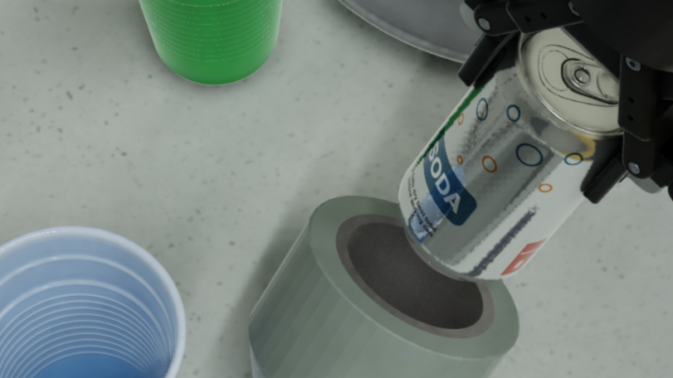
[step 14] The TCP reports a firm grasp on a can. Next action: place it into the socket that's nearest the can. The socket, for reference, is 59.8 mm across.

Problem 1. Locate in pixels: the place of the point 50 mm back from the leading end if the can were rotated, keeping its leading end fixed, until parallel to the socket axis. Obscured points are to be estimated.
[521, 130]
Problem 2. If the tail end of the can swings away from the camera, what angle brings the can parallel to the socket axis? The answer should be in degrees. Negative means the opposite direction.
+19
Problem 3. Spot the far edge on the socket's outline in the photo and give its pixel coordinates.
[436, 244]
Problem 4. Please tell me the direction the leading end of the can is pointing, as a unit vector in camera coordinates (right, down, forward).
[-0.42, 0.52, 0.74]
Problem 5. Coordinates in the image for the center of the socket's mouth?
[416, 275]
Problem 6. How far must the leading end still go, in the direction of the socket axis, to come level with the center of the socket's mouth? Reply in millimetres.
30.3 mm
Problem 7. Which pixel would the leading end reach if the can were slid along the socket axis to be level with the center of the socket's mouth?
[417, 288]
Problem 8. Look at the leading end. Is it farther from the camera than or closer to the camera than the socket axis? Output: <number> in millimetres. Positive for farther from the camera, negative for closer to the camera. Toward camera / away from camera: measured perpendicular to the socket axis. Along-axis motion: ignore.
-8.1
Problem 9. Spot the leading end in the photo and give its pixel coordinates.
[455, 230]
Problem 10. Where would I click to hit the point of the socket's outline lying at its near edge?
[394, 307]
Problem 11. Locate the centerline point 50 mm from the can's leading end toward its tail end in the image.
[515, 158]
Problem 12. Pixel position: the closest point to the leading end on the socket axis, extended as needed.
[454, 217]
